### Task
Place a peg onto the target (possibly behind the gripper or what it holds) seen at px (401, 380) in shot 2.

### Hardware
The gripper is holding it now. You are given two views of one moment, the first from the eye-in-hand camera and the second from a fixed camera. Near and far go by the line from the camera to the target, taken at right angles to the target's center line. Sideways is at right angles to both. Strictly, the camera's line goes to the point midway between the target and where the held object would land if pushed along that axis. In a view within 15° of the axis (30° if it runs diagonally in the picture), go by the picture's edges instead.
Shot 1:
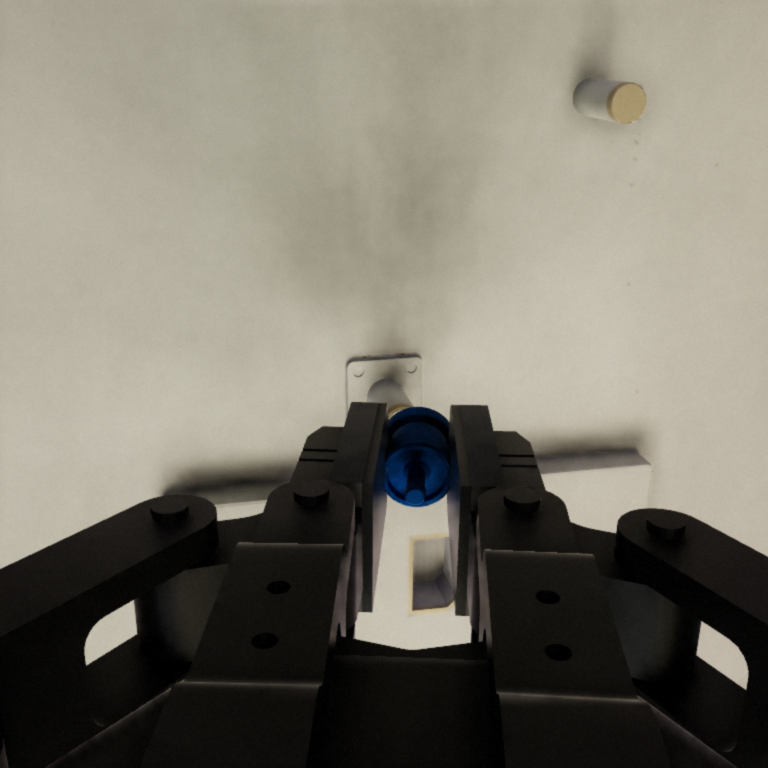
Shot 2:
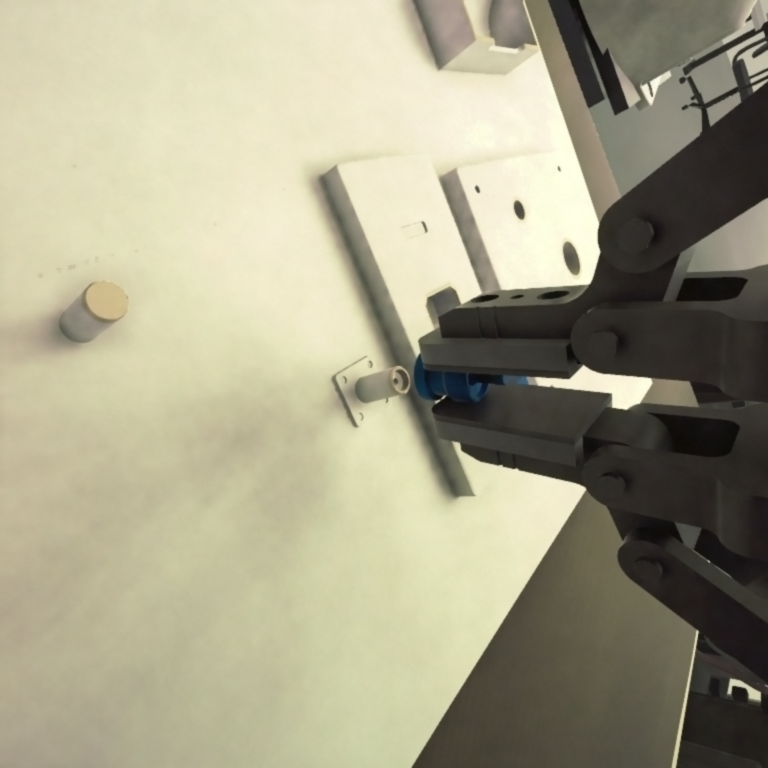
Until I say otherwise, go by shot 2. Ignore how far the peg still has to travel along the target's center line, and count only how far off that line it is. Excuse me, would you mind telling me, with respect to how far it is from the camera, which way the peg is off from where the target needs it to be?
Too near the camera
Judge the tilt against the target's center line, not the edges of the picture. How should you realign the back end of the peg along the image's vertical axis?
Tilt it up
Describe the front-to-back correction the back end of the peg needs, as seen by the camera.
Leaning toward the camera
